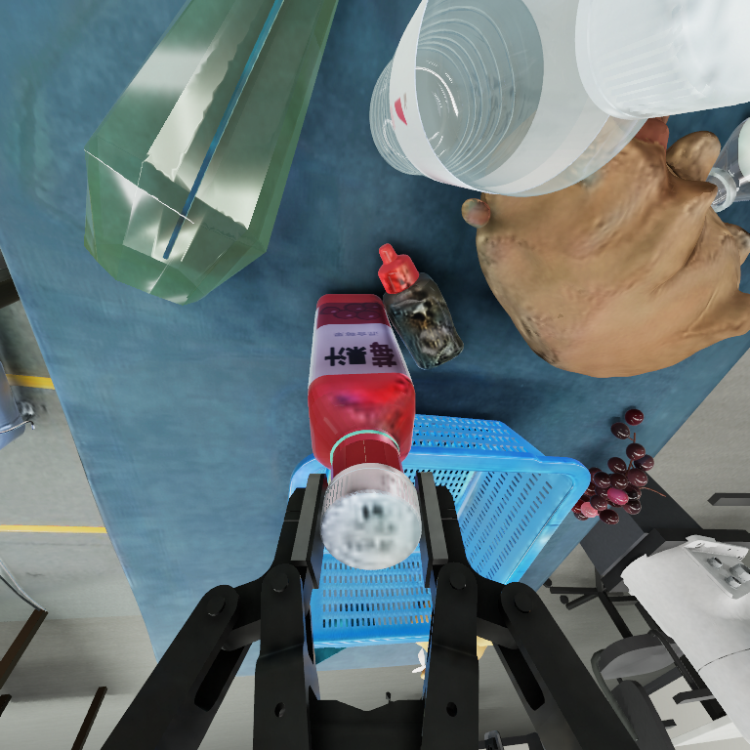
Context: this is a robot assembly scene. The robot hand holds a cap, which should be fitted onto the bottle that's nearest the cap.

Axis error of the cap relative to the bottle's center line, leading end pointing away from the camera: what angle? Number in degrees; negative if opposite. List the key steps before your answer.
Leading end at [371, 502]
10 mm back along its center line: [370, 520]
If it were straight, that would be at [373, 524]
The difference has a component of 3.5 px nearer to the camera
At about 1.49 px/mm, that's 3.5 / 1.49 = 2.3 mm
Its tail end leans asin(2.3 / 10) = 13° that way, so its leading end points further from the camera
Final answer: 13

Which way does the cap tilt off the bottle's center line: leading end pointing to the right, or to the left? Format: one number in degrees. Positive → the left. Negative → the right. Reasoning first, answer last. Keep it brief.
Leading end at [371, 502]
10 mm back along its center line: [370, 520]
If it were straight, that would be at [373, 524]
The difference has a component of 2.2 px to the left
At about 2.51 px/mm, that's 2.2 / 2.51 = 0.9 mm
Its tail end leans asin(0.9 / 10) = 5° that way, so its leading end points to the right
Final answer: -5

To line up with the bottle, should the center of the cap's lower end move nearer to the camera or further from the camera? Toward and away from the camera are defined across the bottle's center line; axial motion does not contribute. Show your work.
Leading end at [371, 502], bottle at [368, 487]
Gap along the axis ≈ 9.5 mm
Pushed straight on, it lands at [369, 484]
Its miss has a component of 3.2 px nearer to the camera
Scale that way ≈ 1.45 px/mm
Offset = 3.2 / 1.45 = 2.2 mm
Final answer: Further

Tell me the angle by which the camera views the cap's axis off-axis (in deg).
41

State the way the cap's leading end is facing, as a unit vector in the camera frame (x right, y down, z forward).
[0.00, -0.34, 0.94]
